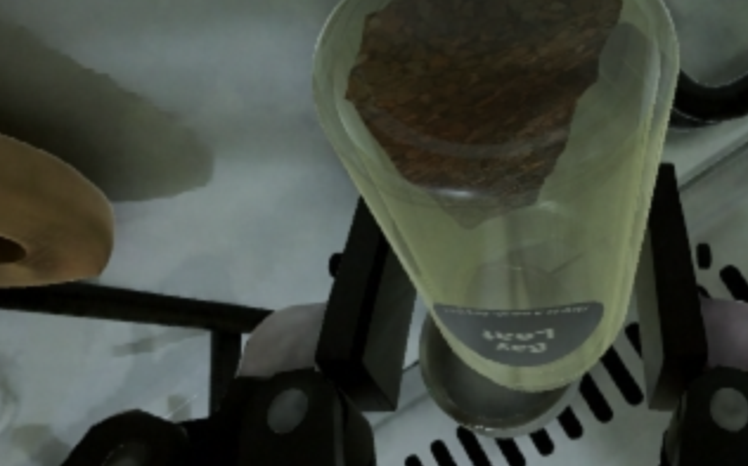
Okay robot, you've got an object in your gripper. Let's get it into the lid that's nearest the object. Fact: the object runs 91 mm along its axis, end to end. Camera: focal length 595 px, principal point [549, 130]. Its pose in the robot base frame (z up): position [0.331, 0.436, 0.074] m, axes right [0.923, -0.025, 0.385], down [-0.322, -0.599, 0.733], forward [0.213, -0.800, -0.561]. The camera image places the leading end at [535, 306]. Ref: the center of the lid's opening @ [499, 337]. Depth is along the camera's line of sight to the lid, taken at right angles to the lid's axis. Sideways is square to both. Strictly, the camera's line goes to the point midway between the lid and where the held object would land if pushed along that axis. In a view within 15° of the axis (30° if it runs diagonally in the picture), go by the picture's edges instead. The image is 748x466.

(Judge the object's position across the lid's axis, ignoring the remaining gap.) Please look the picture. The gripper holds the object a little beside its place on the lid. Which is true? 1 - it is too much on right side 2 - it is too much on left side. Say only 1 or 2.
1

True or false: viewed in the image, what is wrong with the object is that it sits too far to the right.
True

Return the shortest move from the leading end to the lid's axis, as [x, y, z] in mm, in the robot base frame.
[-11.5, -1.1, -2.6]

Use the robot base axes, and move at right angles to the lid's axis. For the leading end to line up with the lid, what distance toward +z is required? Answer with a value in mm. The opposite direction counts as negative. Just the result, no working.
-2.6

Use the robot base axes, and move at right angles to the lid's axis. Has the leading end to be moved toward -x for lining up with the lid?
Yes

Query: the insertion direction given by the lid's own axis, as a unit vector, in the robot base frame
[0.10, -1.00, 0.01]

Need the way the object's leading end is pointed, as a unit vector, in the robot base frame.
[0.02, -1.00, -0.01]

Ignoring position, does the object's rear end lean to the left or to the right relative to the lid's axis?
Right
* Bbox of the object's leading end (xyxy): [455, 234, 615, 391]
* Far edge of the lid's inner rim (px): [469, 276]
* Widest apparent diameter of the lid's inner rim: 155 px
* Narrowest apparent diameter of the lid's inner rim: 142 px
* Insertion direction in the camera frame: [0.12, 0.57, 0.81]
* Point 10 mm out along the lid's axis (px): [492, 326]
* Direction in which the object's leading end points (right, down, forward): [0.04, 0.58, 0.81]
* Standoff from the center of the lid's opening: 17.0 mm
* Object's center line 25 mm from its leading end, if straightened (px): [518, 266]
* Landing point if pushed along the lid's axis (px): [543, 328]
